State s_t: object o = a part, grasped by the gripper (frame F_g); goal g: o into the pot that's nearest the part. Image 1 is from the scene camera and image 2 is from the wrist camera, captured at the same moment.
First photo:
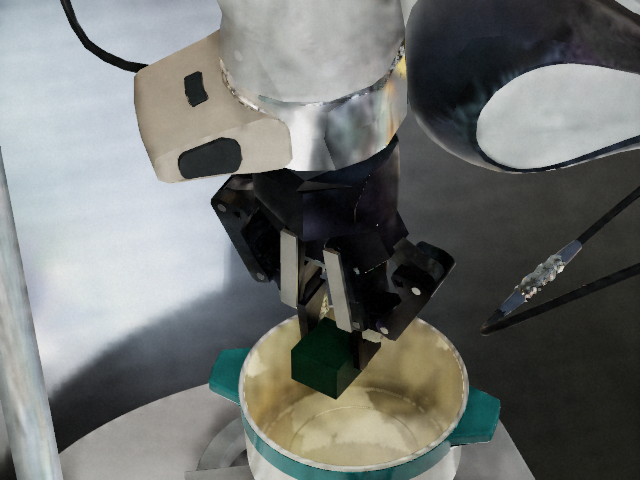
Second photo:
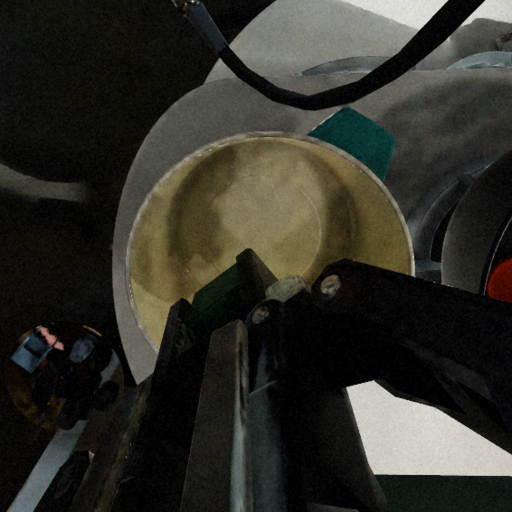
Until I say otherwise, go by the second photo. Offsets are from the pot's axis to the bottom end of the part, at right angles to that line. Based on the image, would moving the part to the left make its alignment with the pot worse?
Yes

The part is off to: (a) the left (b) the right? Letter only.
a

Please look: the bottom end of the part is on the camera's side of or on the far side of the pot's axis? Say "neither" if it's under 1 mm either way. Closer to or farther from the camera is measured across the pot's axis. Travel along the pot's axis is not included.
far side

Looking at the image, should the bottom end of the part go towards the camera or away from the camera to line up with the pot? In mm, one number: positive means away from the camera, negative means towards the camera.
-9.8
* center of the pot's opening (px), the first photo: x=353, y=382
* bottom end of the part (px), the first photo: x=329, y=371
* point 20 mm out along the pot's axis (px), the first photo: x=353, y=356
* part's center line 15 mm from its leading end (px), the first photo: x=329, y=352
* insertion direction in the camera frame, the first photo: [0.02, 0.74, 0.67]
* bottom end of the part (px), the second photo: x=244, y=302
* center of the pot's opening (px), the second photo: x=267, y=276
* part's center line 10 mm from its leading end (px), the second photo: x=244, y=315
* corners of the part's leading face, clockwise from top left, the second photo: x=194, y=293, x=248, y=252, x=295, y=311, x=240, y=349
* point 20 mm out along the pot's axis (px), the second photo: x=271, y=302
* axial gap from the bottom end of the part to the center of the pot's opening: 2.4 mm
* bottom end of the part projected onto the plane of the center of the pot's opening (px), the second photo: x=244, y=299
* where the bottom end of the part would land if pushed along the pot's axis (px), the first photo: x=329, y=375
